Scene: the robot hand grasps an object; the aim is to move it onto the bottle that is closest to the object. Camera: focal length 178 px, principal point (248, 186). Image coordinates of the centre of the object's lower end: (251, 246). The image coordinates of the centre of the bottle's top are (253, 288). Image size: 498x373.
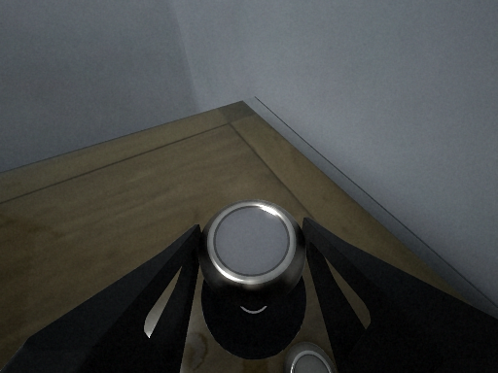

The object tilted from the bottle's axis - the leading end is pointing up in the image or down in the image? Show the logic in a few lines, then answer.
Leading end at (251, 246)
10 mm back along its center line: (251, 238)
If it were straight, that would be at (251, 240)
The difference has a component of 2.1 px up in the image
At about 1.7 px/mm, that's 2.1 / 1.7 = 1.2 mm
Its upper end leans asin(1.2 / 10) = 7° that way, so its leading end points down in the image
So: down
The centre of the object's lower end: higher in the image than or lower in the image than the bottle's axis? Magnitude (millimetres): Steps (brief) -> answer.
Leading end at (251, 246), bottle at (253, 288)
Gap along the axis ≈ 5.5 mm
Pushed straight on, it lands at (251, 248)
Its miss has a component of 39.1 px up in the image
Scale that way ≈ 1.77 px/mm
Offset = 39.1 / 1.77 = 22.1 mm
So: higher, 22.1 mm
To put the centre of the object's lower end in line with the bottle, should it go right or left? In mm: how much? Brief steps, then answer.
Leading end at (251, 246), bottle at (253, 288)
Gap along the axis ≈ 5.5 mm
Pushed straight on, it lands at (251, 248)
Its miss has a component of 1.0 px left
Scale that way ≈ 1.66 px/mm
Offset = 1.0 / 1.66 = 0.6 mm
So: right, 0.6 mm
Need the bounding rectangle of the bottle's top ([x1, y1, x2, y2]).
[200, 237, 306, 360]
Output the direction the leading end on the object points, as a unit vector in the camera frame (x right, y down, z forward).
[0.04, 0.69, 0.72]
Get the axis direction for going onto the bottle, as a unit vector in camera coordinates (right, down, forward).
[0.02, 0.60, 0.80]
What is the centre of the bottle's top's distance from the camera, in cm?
11.6 cm
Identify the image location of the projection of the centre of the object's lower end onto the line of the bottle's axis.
(253, 286)
